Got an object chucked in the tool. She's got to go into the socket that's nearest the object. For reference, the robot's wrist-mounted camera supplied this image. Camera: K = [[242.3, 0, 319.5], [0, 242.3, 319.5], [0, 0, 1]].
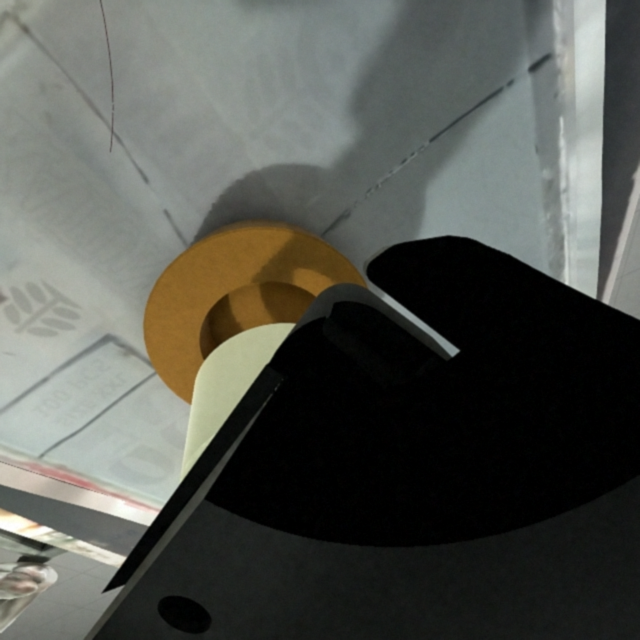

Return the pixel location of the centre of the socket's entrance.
[271, 344]

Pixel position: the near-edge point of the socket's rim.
[267, 281]

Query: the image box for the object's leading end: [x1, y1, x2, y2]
[194, 322, 344, 432]

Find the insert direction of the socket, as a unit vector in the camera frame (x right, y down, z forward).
[-0.20, -0.45, 0.87]

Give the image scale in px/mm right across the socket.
1.6

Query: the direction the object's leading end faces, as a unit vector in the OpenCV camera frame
[-0.30, -0.52, 0.80]

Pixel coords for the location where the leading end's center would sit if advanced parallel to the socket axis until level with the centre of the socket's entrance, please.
[274, 357]

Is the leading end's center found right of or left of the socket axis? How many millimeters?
right, 1.2 mm

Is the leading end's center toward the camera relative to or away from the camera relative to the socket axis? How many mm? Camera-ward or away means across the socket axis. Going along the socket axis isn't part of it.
away, 10.6 mm

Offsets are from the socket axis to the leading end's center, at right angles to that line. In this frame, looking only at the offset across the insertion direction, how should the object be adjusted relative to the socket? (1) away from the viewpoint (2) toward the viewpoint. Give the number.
2

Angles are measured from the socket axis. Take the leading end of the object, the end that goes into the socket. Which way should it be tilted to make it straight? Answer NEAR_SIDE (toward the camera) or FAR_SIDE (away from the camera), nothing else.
FAR_SIDE

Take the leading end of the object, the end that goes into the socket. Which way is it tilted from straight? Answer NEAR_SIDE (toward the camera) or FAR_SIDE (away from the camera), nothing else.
NEAR_SIDE

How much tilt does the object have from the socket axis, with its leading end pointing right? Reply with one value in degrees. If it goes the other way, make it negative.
-6.0

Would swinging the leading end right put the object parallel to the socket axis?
yes
